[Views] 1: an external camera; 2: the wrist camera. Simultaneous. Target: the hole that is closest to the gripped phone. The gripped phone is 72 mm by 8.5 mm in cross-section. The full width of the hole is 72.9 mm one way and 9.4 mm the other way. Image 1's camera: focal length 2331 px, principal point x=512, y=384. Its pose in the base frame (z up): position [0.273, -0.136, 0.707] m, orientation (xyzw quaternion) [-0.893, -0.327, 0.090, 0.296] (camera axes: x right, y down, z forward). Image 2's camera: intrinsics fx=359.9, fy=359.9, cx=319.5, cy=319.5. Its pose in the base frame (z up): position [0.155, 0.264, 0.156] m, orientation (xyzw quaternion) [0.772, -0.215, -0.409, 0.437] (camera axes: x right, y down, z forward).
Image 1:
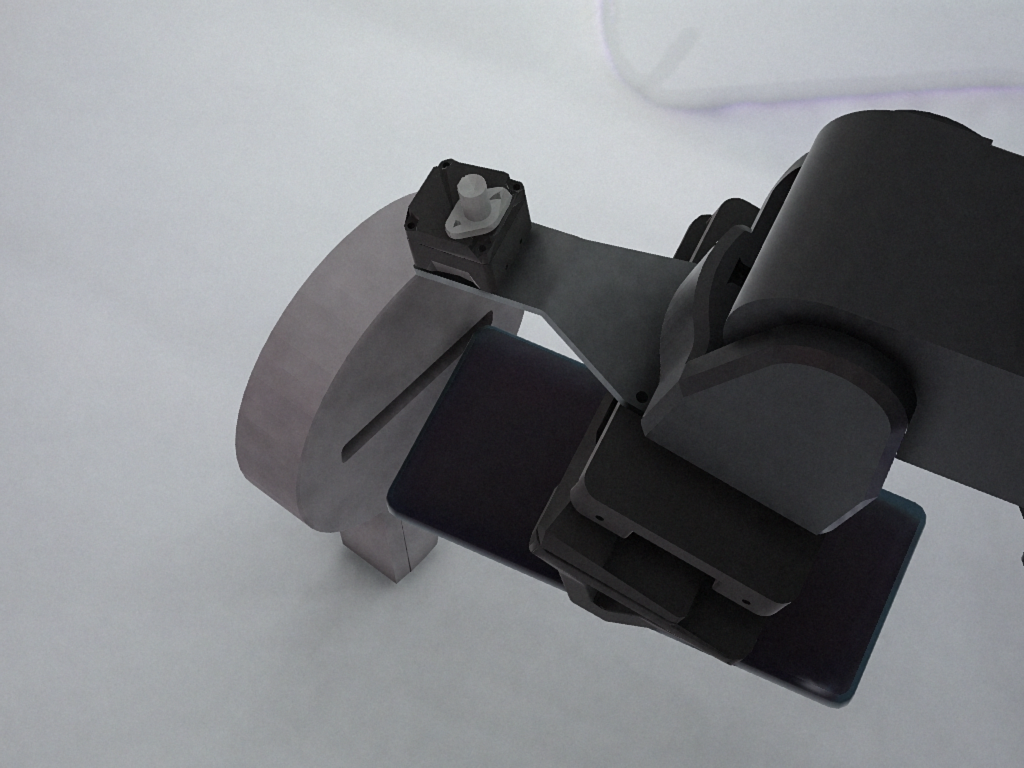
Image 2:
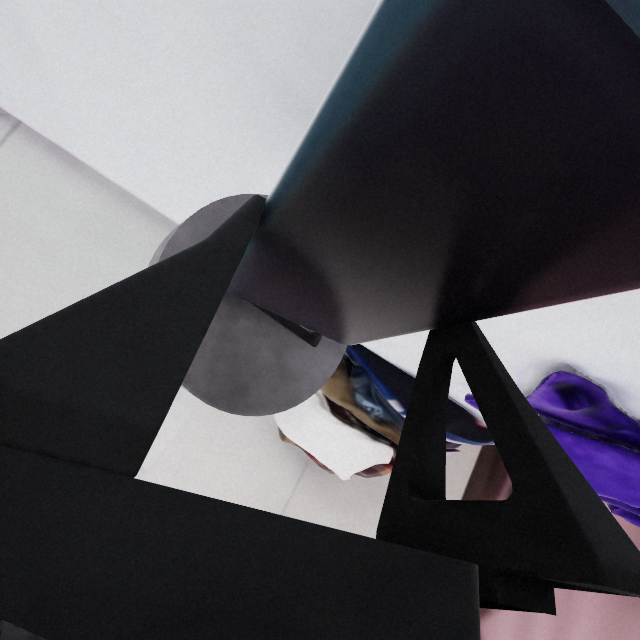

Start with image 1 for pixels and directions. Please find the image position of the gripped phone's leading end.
x=431, y=413
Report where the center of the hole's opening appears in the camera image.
x=418, y=385
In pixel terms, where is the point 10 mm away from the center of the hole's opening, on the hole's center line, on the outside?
x=442, y=402
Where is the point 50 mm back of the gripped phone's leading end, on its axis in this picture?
x=576, y=475
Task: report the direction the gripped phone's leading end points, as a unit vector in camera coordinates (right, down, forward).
[-0.91, -0.38, 0.18]
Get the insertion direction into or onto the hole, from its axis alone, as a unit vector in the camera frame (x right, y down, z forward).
[-0.77, -0.53, 0.35]
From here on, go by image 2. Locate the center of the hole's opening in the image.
x=270, y=306
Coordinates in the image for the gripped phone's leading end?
x=288, y=312
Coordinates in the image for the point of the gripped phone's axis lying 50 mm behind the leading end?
x=331, y=288
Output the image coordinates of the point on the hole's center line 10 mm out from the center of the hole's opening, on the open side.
x=280, y=306
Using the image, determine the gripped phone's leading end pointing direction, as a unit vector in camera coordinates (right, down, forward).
[-0.40, 0.16, 0.91]
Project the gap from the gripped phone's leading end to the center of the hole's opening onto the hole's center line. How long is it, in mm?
10.2 mm
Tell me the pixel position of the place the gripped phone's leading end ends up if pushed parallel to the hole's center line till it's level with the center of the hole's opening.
x=279, y=312
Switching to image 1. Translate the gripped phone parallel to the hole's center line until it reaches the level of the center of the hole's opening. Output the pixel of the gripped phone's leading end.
x=406, y=396
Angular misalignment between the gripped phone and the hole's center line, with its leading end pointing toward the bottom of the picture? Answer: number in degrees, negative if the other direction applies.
12
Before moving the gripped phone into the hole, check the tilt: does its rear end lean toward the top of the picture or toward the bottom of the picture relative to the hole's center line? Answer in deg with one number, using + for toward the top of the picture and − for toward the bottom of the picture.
12
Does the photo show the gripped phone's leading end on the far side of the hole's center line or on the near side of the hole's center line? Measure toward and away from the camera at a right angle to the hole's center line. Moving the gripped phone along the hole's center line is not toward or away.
near side
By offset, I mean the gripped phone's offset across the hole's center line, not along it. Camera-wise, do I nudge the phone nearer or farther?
farther
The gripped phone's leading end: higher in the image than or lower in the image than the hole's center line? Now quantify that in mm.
lower, 5.1 mm
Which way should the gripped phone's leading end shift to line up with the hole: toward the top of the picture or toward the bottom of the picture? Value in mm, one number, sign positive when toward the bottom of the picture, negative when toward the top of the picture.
-5.1
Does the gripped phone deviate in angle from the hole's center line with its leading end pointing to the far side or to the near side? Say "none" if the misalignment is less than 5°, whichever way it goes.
near side
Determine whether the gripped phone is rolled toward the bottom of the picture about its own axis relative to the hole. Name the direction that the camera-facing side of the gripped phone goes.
yes
